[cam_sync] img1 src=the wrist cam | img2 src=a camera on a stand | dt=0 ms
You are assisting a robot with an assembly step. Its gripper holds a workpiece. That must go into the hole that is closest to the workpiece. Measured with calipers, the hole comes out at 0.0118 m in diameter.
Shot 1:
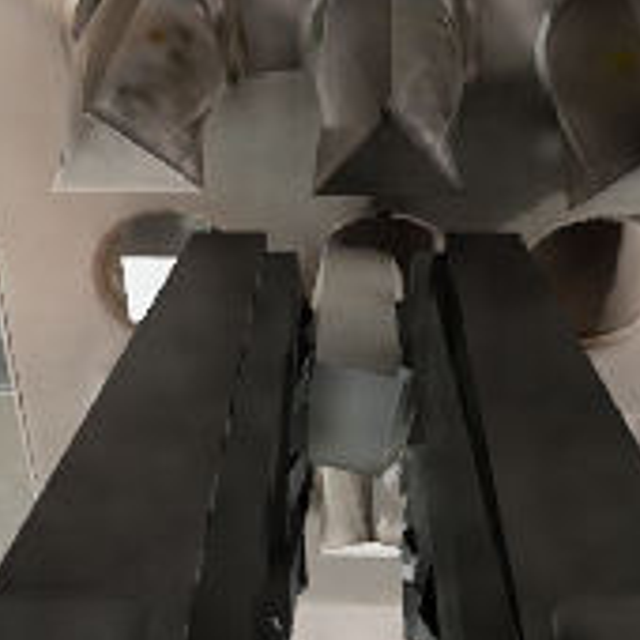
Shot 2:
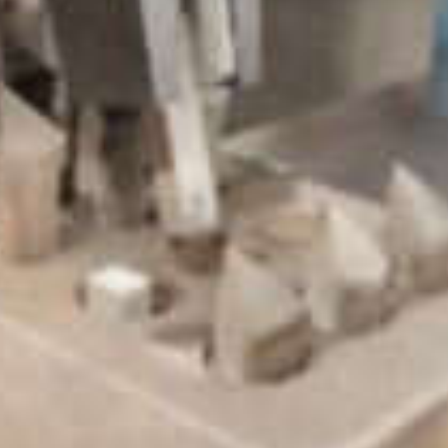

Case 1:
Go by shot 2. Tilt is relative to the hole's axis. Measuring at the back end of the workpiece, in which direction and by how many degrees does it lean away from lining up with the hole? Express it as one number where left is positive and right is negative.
+12°
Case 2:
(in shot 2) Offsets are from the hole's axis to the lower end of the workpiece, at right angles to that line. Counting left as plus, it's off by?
3.1 mm
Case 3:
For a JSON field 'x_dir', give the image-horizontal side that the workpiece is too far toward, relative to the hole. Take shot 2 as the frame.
left
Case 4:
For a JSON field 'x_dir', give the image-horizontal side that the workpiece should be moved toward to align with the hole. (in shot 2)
right
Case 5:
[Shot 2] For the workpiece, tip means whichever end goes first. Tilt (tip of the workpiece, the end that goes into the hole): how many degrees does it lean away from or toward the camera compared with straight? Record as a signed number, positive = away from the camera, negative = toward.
-12°
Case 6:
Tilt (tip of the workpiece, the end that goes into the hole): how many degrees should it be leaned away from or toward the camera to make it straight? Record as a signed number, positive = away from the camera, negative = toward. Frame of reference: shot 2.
12°
